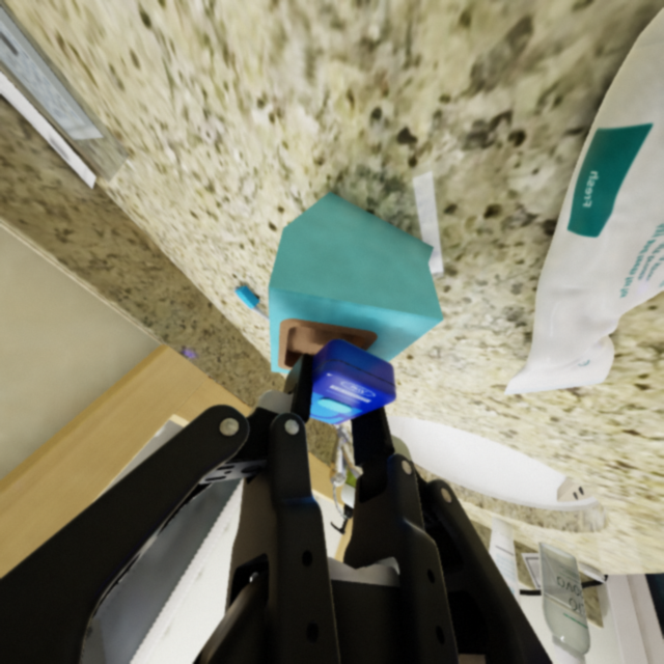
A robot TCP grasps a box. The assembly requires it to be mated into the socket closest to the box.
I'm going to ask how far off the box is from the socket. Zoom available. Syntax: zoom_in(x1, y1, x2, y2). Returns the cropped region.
zoom_in(250, 280, 480, 510)
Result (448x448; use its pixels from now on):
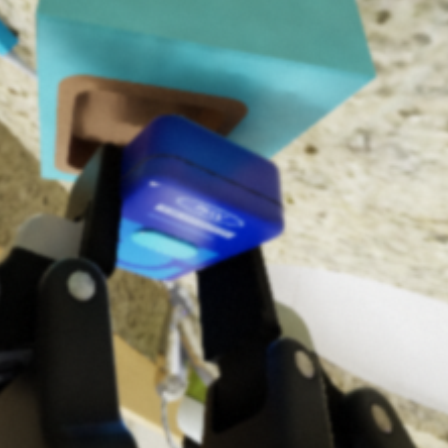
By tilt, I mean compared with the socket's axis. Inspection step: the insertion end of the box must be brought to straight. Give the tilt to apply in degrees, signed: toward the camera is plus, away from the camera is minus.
12°
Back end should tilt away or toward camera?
away
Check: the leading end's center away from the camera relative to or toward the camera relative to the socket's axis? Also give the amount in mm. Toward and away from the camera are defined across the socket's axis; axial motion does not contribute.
0.0 mm
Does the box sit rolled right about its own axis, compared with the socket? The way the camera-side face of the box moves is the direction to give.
yes
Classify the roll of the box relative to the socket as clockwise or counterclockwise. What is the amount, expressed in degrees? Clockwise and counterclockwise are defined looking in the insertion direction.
clockwise, 17°
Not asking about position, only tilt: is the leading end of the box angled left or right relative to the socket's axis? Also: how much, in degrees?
right, 5°
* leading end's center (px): (169, 180)
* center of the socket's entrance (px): (135, 144)
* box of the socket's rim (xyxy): [66, 86, 232, 181]
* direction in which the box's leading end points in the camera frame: [0.12, -0.74, 0.66]
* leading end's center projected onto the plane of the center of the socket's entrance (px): (170, 146)
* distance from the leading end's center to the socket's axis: 10.8 mm
